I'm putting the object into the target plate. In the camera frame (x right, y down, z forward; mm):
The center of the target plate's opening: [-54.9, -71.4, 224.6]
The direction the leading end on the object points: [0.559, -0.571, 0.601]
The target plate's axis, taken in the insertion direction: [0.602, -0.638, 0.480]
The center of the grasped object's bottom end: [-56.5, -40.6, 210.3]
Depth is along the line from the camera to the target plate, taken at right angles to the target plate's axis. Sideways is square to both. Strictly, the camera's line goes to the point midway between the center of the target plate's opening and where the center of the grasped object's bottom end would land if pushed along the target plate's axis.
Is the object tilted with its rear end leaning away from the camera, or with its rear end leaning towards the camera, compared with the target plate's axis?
Towards
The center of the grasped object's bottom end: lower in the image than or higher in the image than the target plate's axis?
Lower
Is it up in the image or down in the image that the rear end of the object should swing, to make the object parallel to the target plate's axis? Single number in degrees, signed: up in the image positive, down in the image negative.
-4
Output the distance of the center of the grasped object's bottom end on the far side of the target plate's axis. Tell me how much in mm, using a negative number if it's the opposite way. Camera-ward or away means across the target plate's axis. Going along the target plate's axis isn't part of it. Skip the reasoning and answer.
-8.9
